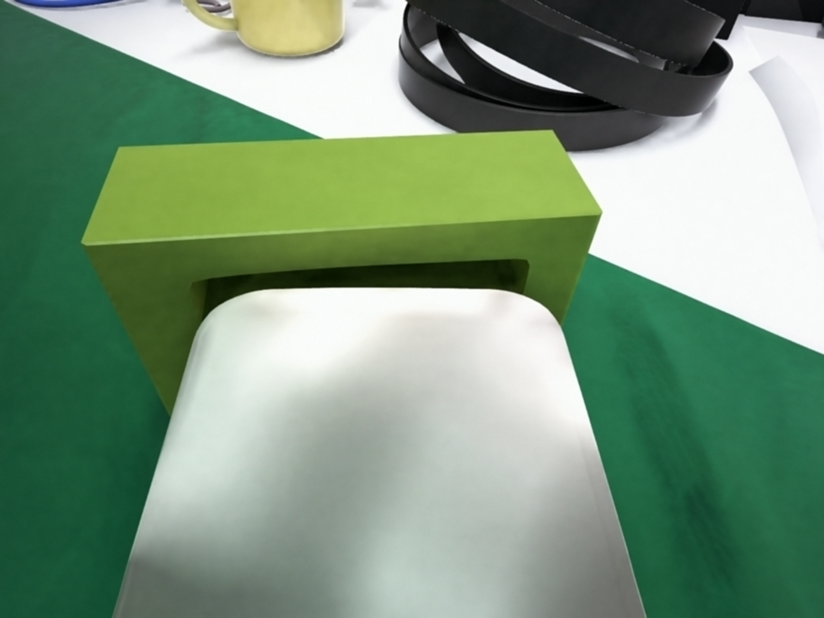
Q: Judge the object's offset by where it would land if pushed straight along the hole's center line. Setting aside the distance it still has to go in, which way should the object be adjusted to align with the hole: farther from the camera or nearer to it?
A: Farther
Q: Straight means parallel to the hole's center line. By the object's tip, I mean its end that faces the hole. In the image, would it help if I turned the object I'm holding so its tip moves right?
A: No
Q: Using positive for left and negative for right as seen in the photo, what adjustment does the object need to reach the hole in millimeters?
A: +3.1 mm
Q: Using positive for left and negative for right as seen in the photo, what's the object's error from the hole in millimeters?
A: -3.1 mm
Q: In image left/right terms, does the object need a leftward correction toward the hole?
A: Yes
